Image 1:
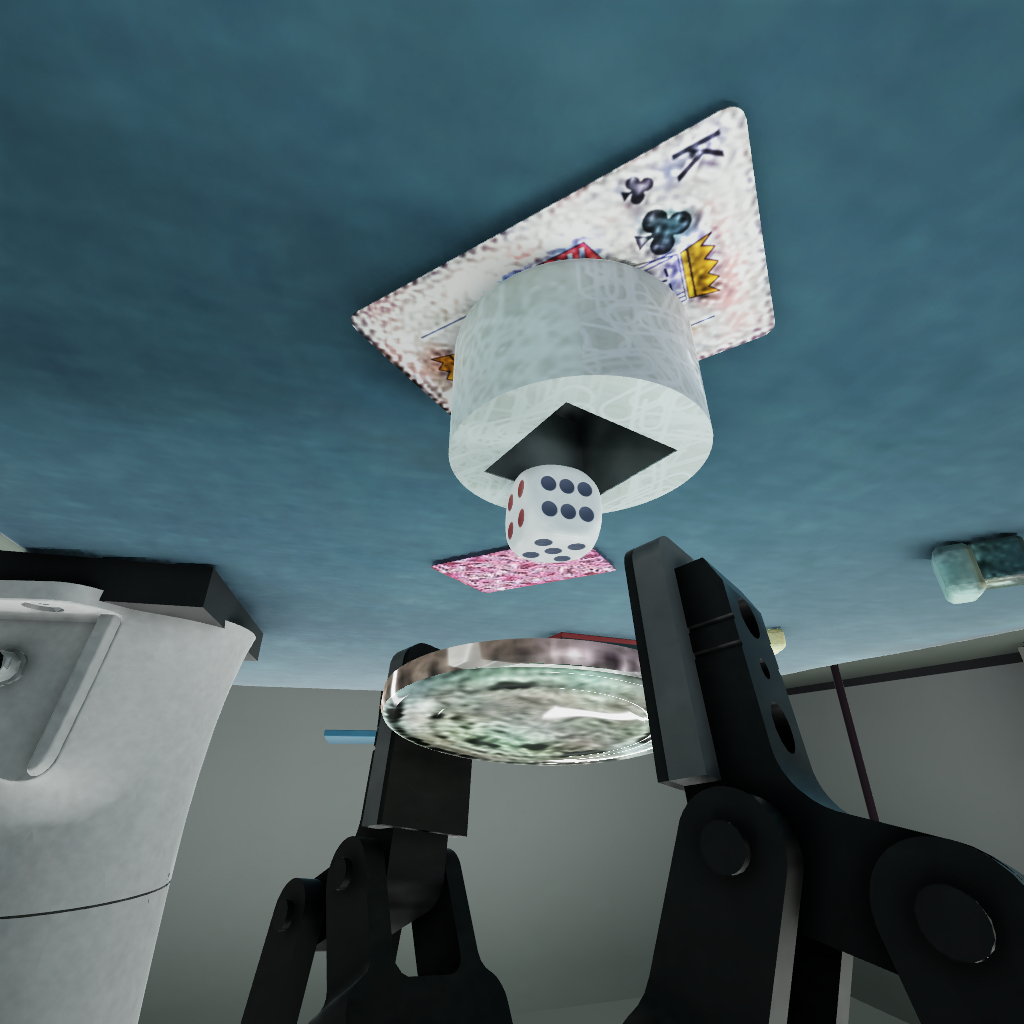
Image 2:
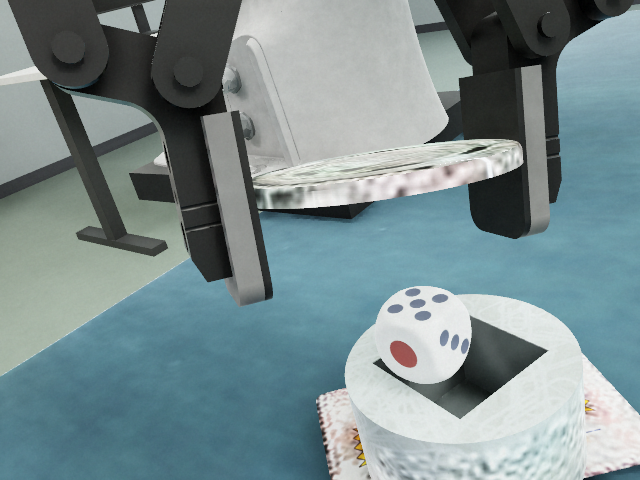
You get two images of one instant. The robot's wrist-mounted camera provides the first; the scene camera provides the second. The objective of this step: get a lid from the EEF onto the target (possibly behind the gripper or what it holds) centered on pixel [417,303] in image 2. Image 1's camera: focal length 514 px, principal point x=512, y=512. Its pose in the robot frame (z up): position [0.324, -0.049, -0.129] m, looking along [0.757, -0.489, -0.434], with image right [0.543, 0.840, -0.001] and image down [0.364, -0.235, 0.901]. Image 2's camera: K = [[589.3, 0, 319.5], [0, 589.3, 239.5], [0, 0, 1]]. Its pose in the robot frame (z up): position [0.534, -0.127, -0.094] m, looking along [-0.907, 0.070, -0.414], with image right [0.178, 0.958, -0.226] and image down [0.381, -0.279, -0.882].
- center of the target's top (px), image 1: x=552, y=550
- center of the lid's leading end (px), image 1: x=540, y=706
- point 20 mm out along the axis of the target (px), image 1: x=556, y=642
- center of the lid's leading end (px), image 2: x=378, y=178
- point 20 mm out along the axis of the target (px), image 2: x=403, y=228
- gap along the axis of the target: 32.1 mm
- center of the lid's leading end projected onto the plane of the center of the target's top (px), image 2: x=403, y=302
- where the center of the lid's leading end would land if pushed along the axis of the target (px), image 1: x=536, y=550
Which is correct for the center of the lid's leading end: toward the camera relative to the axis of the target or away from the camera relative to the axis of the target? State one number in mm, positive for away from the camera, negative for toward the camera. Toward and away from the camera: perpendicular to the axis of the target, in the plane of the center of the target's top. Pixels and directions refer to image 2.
1.3
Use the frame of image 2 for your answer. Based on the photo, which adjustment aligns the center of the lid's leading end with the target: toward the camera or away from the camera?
toward
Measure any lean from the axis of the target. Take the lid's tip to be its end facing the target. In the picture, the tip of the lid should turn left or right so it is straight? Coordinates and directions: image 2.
right
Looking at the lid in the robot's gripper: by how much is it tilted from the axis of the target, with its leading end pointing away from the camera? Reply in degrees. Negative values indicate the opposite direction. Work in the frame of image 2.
-13
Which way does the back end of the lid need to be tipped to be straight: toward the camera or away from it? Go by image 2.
The back end needs to be tipped toward the camera.
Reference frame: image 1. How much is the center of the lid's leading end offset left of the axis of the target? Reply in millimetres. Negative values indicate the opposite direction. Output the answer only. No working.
3.5
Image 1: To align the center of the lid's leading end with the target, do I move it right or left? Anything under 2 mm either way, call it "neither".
right
